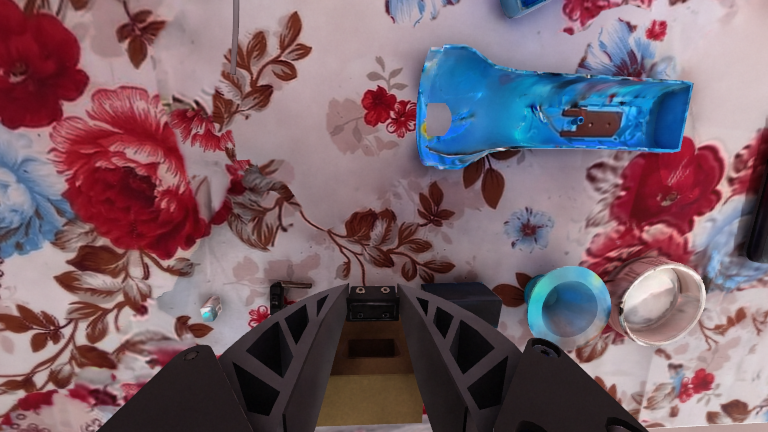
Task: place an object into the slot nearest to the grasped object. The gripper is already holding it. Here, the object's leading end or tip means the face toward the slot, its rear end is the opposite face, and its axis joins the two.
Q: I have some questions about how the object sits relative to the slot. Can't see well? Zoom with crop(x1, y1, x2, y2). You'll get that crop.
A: crop(300, 270, 420, 390)
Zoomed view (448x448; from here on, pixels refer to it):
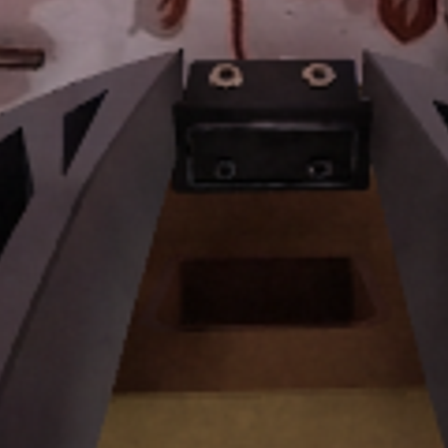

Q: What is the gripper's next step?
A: Swing the object's rear end 16° away from the camera, pivoting on its leading end. Shift the object 0.6 mm left and 11.3 mm towards the camera. Then slide it straight in.

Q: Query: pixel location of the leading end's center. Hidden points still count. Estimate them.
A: [271, 164]

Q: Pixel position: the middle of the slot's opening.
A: [266, 290]

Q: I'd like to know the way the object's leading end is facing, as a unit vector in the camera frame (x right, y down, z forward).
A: [-0.03, 0.89, 0.45]

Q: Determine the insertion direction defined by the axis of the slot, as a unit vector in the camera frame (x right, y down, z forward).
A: [-0.01, 0.98, 0.18]

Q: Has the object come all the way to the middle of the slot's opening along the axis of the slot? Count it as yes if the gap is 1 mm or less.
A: no

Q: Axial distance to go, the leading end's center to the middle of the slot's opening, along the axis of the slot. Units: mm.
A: 10.1 mm

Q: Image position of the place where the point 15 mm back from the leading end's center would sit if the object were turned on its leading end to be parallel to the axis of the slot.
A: [272, 61]

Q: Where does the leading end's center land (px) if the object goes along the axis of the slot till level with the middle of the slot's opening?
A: [271, 230]
